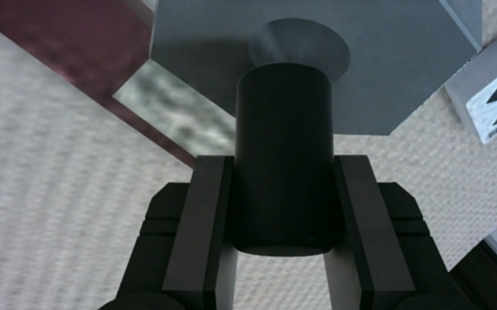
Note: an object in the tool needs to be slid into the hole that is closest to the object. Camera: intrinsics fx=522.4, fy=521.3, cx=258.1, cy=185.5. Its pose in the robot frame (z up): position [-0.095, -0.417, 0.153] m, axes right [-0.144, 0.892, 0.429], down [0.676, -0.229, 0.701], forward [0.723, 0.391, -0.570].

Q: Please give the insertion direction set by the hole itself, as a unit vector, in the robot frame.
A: [-0.32, 0.53, -0.78]

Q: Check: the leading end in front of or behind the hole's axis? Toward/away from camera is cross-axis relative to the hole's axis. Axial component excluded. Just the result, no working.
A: behind

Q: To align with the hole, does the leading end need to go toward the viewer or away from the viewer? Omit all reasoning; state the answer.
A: toward

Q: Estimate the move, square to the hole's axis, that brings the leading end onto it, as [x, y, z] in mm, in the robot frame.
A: [-4.8, 0.3, 2.2]

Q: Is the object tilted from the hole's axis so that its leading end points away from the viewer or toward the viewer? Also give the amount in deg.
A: 10.2° toward

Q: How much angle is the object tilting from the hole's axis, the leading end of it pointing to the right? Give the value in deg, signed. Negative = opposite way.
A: -9.9

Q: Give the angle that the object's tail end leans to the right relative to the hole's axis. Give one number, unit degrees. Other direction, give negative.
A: +9.9

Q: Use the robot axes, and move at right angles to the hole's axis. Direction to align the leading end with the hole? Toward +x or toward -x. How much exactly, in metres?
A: 0.0048 m -x
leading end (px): x=284, y=81
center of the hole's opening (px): x=298, y=55
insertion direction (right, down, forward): [0.18, -0.89, 0.42]
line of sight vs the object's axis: 63.8°
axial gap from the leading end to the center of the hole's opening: 0.0024 m
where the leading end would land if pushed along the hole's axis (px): x=286, y=71
